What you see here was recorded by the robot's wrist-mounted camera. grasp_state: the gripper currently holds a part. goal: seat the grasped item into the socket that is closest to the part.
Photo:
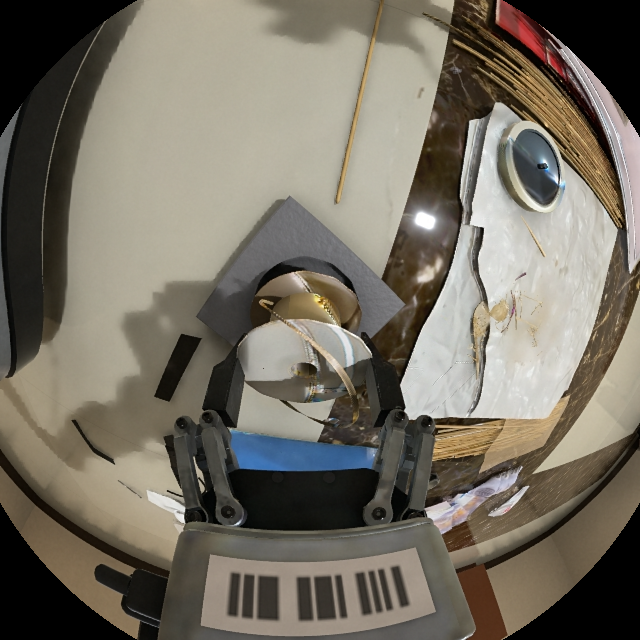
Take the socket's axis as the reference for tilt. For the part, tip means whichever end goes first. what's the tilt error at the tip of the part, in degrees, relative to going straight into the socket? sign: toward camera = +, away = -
+20°

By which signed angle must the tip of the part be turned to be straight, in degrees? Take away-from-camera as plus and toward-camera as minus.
+20°

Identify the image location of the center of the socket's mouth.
(305, 310)

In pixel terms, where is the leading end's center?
(305, 319)

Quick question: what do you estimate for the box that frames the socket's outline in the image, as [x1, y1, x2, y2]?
[251, 257, 359, 357]

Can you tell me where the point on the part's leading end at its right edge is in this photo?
(361, 321)

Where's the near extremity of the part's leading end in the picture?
(308, 270)

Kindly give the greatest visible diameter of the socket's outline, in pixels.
108

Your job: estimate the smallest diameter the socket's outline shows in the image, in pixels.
100

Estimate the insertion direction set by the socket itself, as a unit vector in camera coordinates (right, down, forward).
[-0.04, -0.38, 0.92]

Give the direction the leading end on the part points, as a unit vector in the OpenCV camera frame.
[-0.02, -0.68, 0.74]

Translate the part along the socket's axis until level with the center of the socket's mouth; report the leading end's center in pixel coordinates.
(306, 311)
